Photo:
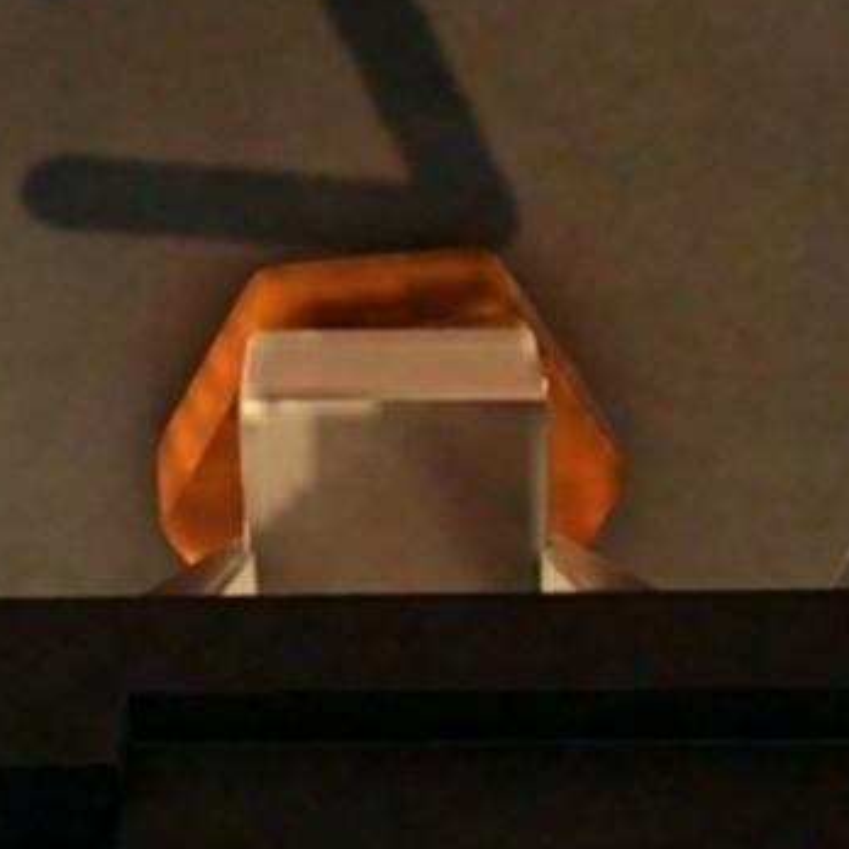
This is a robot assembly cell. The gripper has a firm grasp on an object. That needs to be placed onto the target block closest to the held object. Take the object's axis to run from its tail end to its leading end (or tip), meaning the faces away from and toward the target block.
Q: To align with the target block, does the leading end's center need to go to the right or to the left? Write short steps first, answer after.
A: Leading end at (396, 575), target block at (399, 504)
Gap along the axis ≈ 11.2 mm
Pushed straight on, it lands at (379, 506)
Its miss has a component of 20.0 px to the left
Scale that way ≈ 8.85 px/mm
Offset = 20.0 / 8.85 = 2.3 mm
Answer: Right

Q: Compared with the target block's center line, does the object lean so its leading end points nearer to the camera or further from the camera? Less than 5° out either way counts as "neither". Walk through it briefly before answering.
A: Leading end at (396, 575)
10 mm back along its center line: (398, 637)
If it were straight, that would be at (414, 646)
The difference has a component of 11.2 px nearer to the camera
At about 7.8 px/mm, that's 11.2 / 7.8 = 1.4 mm
Its tail end leans asin(1.4 / 10) = 8° that way, so its leading end points further from the camera
Answer: Further

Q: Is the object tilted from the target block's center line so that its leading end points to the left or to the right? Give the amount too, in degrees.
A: Right, 7°
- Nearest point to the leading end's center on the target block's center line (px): (418, 574)
